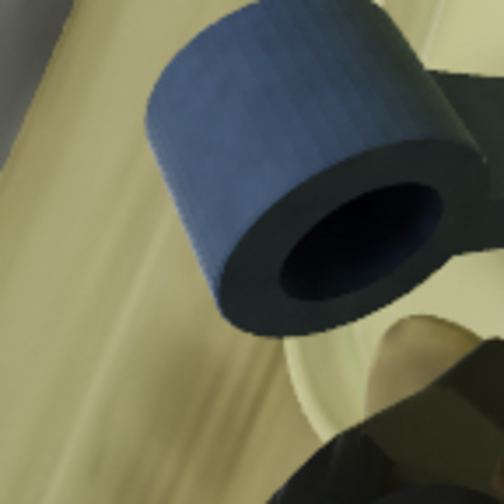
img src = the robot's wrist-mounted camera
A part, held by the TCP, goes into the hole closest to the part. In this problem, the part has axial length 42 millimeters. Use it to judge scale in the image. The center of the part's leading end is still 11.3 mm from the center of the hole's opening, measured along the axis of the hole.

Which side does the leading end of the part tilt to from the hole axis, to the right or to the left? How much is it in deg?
Right, 2 degrees
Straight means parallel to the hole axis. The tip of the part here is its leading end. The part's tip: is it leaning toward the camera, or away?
toward
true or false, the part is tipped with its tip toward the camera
true
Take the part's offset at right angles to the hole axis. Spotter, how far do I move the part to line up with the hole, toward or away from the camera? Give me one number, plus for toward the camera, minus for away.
+4.4 mm
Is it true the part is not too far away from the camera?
No
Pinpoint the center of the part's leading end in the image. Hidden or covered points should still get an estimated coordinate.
x=399, y=322
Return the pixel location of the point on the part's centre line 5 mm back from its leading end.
x=414, y=353
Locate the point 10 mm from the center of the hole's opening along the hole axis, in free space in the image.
x=394, y=298
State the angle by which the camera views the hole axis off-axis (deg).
59 degrees
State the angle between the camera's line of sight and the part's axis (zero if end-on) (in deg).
68 degrees
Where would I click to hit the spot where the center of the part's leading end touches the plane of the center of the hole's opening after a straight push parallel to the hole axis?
x=365, y=259
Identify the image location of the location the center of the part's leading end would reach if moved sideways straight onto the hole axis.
x=398, y=305
